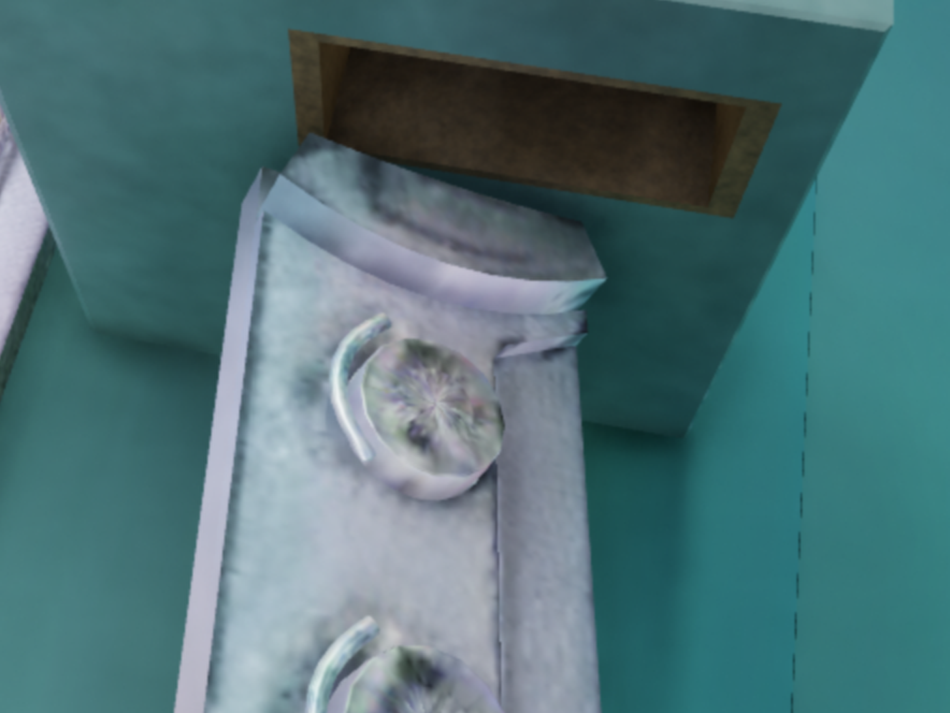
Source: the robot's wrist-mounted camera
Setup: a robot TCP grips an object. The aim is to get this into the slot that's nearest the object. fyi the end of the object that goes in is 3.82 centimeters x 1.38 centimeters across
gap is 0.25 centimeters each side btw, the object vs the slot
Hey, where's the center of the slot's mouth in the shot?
(520, 127)
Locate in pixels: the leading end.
(422, 215)
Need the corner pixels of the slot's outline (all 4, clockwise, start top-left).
(318, 41), (746, 107), (707, 207), (324, 145)
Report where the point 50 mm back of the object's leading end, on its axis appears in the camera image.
(415, 639)
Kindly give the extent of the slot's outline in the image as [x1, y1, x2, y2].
[318, 41, 746, 207]
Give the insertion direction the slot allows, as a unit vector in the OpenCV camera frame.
[0.20, -0.85, 0.49]
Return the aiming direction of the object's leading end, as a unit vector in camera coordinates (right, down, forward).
[0.04, -0.77, 0.64]
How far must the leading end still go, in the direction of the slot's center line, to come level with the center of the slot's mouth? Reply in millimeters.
5.5 mm
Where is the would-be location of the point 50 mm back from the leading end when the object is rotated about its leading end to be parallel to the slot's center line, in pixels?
(329, 659)
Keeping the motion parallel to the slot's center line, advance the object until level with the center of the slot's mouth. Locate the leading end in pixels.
(431, 175)
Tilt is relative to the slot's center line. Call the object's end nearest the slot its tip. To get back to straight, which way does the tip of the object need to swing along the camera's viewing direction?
Toward the camera
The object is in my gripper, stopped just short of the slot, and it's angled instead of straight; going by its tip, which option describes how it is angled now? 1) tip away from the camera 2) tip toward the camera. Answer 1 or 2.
1
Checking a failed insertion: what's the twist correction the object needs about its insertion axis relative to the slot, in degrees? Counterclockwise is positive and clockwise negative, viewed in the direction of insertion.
23°
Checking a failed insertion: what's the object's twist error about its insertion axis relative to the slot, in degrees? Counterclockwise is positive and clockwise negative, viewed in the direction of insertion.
-23°
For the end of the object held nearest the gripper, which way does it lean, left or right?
right
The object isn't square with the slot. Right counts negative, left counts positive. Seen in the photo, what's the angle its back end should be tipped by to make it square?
9°
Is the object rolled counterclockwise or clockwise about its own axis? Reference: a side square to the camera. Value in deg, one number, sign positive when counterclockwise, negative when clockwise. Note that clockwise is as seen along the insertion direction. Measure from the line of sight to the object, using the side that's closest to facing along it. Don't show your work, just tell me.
-24
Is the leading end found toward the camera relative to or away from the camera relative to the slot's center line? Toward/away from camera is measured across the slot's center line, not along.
away
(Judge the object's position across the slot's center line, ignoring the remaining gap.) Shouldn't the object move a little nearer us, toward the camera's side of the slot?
Yes
